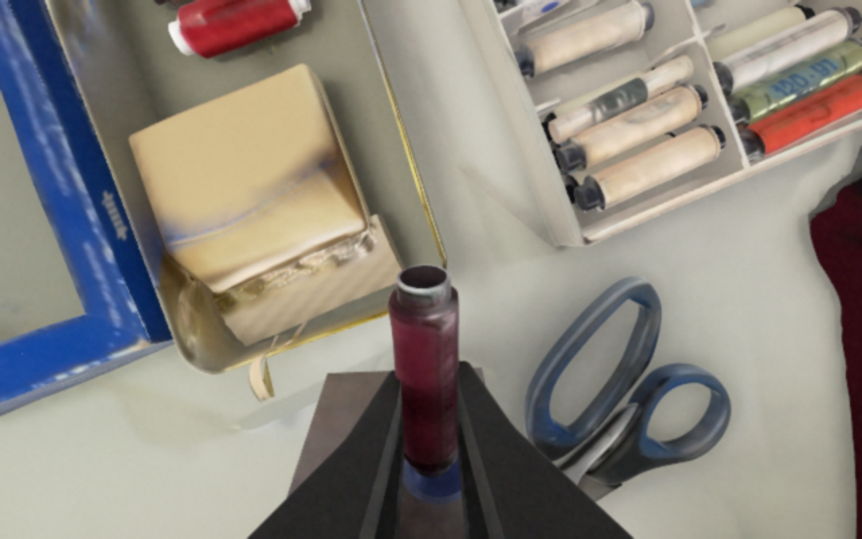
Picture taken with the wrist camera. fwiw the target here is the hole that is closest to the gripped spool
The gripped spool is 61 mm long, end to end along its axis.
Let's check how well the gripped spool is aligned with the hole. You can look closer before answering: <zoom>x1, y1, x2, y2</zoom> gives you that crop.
<zoom>230, 259, 510, 539</zoom>
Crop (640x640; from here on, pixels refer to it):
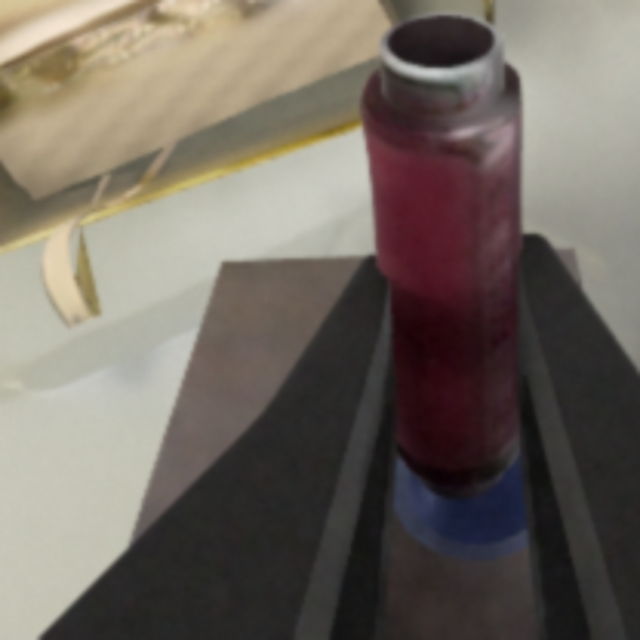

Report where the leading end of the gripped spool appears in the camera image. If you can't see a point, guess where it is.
[459, 459]

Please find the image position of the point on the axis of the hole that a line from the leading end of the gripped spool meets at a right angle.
[477, 475]

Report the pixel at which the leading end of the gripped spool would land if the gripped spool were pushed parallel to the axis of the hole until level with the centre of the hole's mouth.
[460, 465]

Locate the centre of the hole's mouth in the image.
[478, 481]

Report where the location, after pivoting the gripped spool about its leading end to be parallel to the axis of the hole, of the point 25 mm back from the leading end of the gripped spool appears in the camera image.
[451, 302]

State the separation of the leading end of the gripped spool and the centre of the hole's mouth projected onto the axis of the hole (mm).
1

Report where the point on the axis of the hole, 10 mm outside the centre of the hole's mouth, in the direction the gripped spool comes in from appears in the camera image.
[475, 421]

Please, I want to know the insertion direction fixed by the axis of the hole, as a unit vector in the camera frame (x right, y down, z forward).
[0.04, 0.91, 0.42]

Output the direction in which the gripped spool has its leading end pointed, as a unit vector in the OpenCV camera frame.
[0.03, 0.88, 0.48]

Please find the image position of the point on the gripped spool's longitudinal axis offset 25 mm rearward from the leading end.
[453, 312]

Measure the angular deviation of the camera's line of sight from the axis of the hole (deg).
40.6

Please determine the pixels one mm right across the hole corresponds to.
8.1

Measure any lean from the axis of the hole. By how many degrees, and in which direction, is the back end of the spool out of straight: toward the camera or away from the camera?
3.8°, toward the camera

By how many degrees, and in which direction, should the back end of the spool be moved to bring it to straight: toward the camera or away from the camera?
3.8°, away from the camera

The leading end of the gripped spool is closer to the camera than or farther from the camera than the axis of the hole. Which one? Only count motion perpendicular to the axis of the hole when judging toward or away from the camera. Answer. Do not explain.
farther

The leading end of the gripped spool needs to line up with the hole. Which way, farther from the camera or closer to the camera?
closer

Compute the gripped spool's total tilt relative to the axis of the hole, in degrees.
3.8
